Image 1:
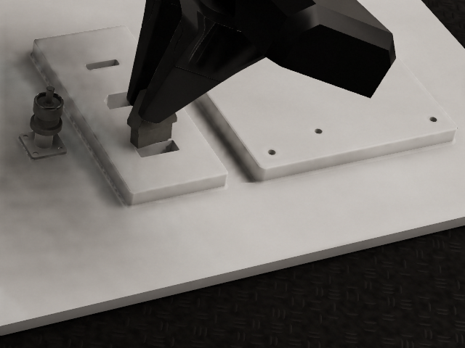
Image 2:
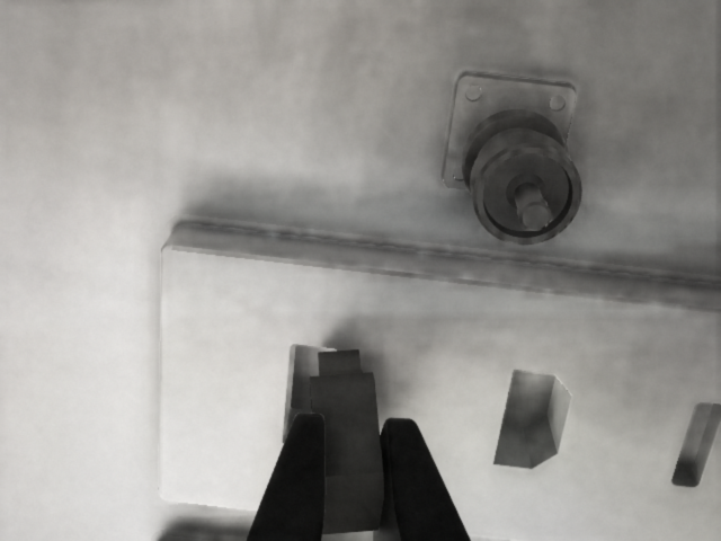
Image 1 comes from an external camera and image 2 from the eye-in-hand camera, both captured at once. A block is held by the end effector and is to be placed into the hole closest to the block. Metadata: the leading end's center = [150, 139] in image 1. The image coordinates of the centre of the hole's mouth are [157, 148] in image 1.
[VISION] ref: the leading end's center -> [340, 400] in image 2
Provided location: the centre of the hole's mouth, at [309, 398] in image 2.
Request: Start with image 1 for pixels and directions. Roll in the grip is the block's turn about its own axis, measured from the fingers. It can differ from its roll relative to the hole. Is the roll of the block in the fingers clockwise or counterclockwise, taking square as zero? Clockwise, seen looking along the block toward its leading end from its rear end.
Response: Counterclockwise

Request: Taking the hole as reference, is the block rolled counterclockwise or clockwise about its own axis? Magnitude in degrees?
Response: Counterclockwise, 8 degrees

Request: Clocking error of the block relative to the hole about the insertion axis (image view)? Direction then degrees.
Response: CCW 8 deg

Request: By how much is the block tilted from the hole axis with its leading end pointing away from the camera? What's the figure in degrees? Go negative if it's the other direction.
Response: -5

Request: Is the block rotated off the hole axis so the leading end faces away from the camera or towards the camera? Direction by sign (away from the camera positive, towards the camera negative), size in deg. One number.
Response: -5

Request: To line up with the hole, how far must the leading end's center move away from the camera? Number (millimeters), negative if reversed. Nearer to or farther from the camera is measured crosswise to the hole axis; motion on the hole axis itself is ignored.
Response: -3.9

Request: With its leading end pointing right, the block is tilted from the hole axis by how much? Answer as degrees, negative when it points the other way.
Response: 5

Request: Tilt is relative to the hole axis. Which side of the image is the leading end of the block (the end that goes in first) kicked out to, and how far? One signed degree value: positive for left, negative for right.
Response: -5°

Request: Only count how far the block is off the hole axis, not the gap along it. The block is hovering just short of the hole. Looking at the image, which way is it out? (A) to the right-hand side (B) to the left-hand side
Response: B

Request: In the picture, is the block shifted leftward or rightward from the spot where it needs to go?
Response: It's shifted leftward.
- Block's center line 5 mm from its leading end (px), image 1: [151, 130]
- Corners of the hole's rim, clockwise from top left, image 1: [134, 147], [172, 139], [179, 149], [141, 157]
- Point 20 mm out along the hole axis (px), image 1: [163, 114]
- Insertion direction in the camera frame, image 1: [-0.16, 0.75, 0.64]
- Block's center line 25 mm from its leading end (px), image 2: [351, 500]
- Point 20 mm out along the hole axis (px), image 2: [295, 475]
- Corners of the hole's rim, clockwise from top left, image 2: [290, 343], [337, 349], [326, 449], [282, 444]
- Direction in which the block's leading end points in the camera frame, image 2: [-0.08, -0.41, 0.91]
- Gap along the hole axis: 1.1 mm
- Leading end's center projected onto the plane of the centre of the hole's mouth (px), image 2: [341, 396]
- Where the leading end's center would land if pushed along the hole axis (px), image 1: [150, 141]

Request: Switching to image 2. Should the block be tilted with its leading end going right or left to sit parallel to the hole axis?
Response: Right

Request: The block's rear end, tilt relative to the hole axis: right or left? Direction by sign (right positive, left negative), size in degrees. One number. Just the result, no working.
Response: 7
